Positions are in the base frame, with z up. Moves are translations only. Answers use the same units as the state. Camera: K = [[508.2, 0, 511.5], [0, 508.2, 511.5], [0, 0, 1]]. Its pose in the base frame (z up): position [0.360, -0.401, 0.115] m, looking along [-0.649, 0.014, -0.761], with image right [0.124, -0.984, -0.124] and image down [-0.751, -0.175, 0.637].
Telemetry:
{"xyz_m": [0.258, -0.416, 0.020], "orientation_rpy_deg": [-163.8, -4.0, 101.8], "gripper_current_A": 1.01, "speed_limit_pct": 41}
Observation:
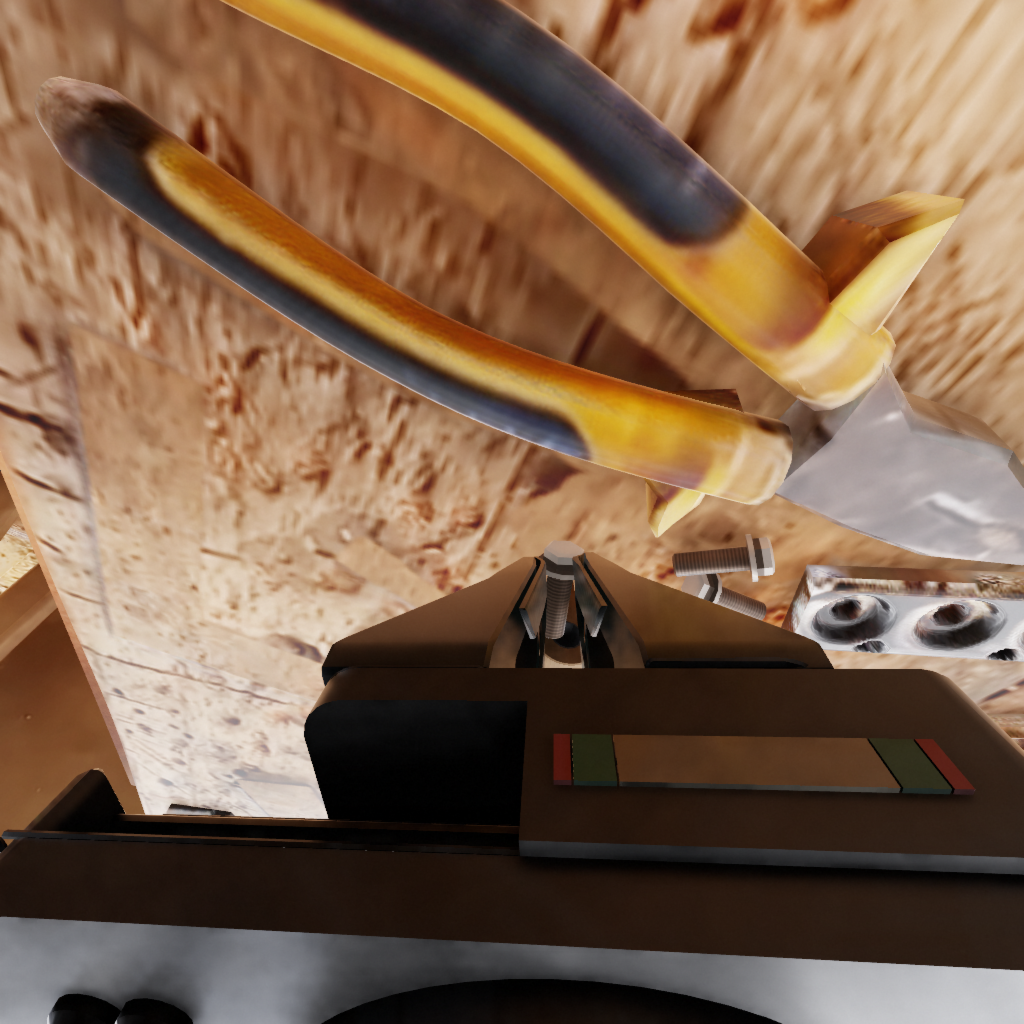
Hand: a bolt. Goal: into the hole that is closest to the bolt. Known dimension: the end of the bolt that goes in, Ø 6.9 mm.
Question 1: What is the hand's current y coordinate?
-0.416
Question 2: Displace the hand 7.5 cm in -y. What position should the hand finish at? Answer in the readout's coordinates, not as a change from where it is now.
[0.258, -0.491, 0.020]
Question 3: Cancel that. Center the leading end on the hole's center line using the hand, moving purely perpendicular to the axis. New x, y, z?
[0.258, -0.421, 0.017]
